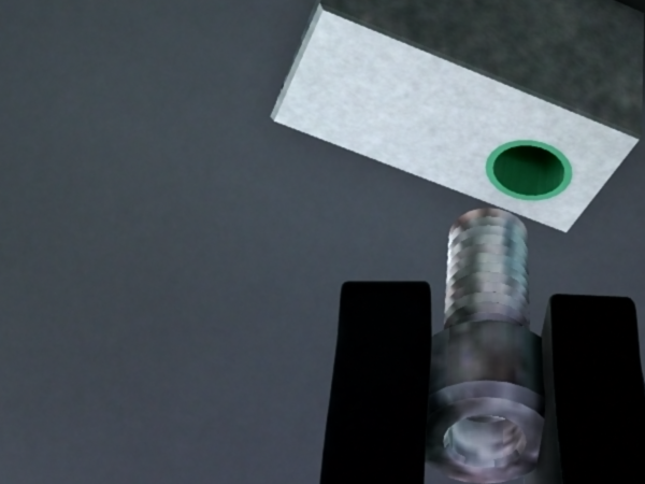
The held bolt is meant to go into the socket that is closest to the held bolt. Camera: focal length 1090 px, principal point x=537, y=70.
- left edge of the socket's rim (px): x=492, y=166
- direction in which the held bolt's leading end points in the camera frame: [-0.03, -0.57, 0.82]
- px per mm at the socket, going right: 8.5
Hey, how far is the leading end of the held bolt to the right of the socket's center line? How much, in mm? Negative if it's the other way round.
-3.3
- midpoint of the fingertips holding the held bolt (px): x=483, y=353
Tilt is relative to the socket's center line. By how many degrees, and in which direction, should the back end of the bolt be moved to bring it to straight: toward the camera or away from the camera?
7.3°, away from the camera
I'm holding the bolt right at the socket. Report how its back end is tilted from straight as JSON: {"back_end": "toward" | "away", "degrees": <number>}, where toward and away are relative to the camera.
{"back_end": "toward", "degrees": 7.3}
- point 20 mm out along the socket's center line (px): x=511, y=310
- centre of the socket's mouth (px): x=528, y=171
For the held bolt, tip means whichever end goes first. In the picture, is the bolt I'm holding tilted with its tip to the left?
Yes
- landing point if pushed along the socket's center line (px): x=507, y=114
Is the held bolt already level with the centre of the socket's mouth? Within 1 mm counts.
no
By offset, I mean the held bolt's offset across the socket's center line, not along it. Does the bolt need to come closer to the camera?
No.
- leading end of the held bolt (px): x=488, y=237
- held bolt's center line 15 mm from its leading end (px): x=486, y=354
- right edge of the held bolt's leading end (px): x=527, y=240
